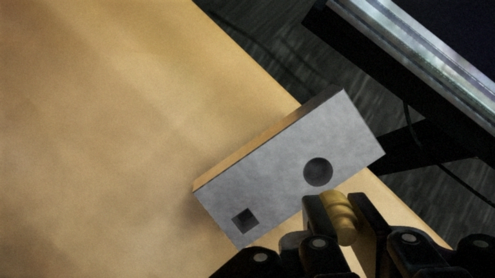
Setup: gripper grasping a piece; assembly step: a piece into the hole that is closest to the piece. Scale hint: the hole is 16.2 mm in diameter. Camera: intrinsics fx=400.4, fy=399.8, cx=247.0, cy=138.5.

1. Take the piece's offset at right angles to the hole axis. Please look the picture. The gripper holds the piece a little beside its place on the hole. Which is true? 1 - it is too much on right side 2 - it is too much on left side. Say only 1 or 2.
2

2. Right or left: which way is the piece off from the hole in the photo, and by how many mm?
Left, 4.7 mm

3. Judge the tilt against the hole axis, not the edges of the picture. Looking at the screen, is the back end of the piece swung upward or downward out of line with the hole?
downward
